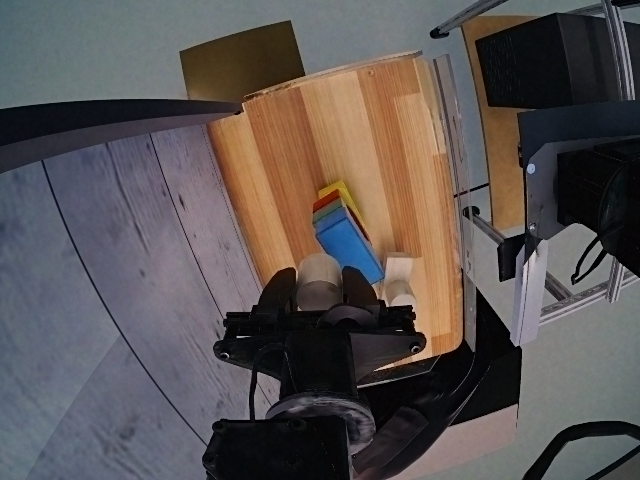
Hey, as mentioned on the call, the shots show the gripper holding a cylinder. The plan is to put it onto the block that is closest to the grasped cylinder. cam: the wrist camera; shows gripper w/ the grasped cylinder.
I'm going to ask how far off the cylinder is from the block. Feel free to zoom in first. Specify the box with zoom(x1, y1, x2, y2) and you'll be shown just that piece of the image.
zoom(190, 120, 430, 360)
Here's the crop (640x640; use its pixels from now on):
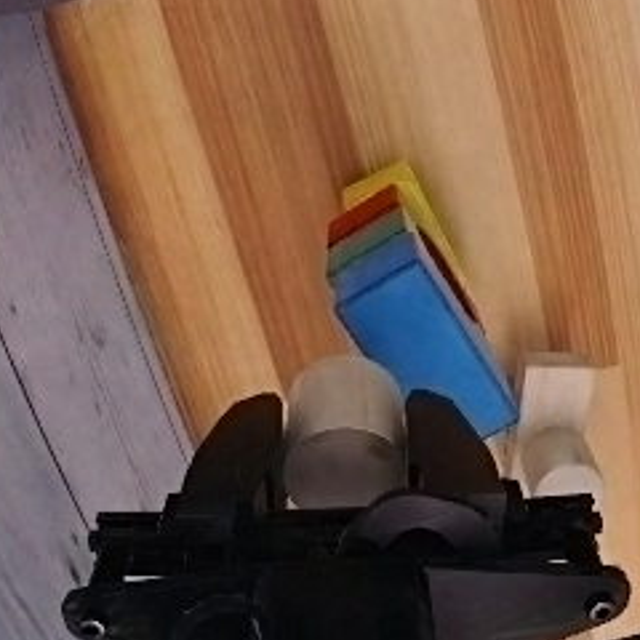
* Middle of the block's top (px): (430,368)
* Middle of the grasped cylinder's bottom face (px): (345,401)
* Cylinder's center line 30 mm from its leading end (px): (345,477)
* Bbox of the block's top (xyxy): [331, 258, 522, 466]
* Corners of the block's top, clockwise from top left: (331,310), (420,258), (522,421), (439,466)
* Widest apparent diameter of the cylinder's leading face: 112 px
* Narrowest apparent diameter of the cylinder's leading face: 92 px
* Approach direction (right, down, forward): [0.01, -0.39, 0.92]
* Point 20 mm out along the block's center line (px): (437,402)
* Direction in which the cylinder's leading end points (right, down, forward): [0.00, -0.48, 0.88]
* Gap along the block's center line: 28.4 mm
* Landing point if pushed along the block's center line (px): (345,354)
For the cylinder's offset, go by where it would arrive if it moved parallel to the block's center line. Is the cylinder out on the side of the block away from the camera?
No
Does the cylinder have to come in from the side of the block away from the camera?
No
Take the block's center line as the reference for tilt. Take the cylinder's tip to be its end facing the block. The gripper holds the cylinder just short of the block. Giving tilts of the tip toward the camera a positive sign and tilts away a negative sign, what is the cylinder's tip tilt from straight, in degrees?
+6°
